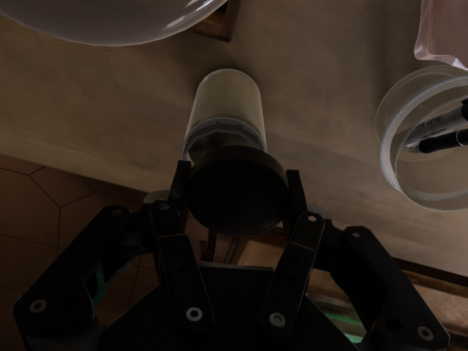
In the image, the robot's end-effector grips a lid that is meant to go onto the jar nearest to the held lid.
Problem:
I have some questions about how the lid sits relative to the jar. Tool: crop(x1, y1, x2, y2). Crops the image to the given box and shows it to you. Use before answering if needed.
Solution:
crop(130, 80, 310, 260)
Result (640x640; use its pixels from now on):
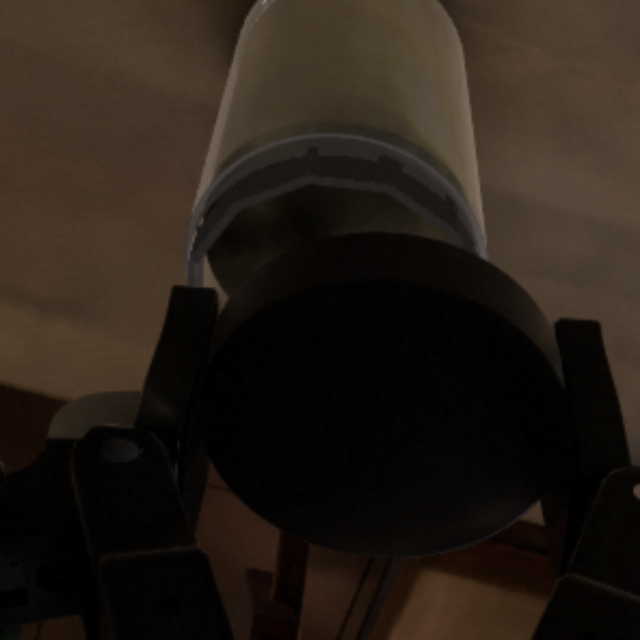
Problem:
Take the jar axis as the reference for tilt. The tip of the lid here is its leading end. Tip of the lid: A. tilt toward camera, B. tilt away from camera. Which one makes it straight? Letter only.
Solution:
B
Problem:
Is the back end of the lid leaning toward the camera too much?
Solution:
No
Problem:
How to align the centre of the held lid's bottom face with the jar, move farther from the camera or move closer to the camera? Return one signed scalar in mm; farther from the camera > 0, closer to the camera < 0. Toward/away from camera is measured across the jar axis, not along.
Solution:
-3.6
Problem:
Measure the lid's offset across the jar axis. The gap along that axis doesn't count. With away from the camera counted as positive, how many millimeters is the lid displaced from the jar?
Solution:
3.6 mm
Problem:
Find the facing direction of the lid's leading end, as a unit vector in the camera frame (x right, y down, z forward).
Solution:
[0.03, -0.59, 0.80]
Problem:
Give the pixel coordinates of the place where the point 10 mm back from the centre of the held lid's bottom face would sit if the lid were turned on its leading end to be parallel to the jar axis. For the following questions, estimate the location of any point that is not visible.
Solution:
(383, 417)
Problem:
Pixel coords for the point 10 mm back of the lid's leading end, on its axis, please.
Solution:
(383, 419)
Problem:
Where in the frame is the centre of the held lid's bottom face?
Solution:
(384, 376)
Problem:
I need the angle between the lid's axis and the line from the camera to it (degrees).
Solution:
38
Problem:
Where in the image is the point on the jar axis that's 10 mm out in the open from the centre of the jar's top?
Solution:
(328, 346)
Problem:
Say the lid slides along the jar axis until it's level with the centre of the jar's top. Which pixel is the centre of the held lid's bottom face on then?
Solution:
(386, 333)
